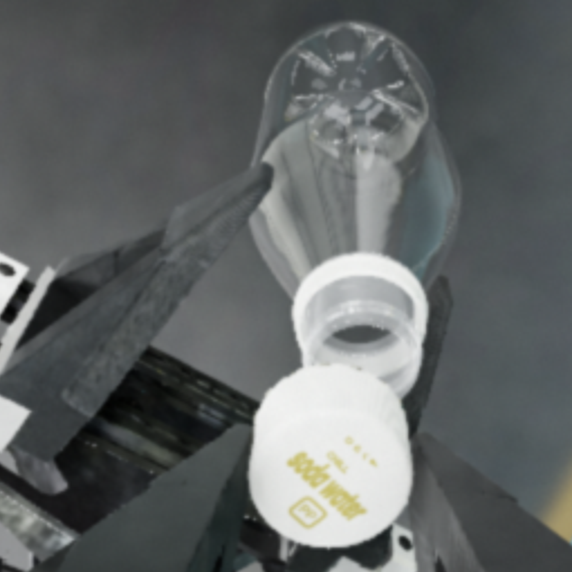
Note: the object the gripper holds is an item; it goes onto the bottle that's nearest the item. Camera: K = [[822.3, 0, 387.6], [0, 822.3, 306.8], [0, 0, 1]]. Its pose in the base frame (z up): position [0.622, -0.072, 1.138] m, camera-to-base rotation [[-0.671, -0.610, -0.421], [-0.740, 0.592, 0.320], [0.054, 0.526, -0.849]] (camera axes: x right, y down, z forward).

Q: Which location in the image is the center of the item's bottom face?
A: (331, 430)
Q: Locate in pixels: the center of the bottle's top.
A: (363, 367)
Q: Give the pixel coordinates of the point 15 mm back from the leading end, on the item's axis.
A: (331, 473)
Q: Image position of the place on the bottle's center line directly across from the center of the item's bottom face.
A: (365, 417)
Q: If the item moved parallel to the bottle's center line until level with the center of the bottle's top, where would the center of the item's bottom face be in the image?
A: (331, 380)
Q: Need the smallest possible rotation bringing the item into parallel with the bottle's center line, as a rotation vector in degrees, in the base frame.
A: [-7, -6, 0]
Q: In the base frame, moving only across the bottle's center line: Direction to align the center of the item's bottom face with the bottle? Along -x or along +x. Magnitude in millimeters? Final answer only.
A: -x, 2.3 mm
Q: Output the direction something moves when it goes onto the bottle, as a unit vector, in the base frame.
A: [0.00, 0.00, -1.00]
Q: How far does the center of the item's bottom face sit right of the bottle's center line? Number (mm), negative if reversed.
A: -6.9
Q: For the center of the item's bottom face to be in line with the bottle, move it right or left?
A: right
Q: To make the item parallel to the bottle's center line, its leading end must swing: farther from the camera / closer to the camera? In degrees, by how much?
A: closer, 9°
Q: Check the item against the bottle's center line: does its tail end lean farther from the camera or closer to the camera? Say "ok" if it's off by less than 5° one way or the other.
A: closer
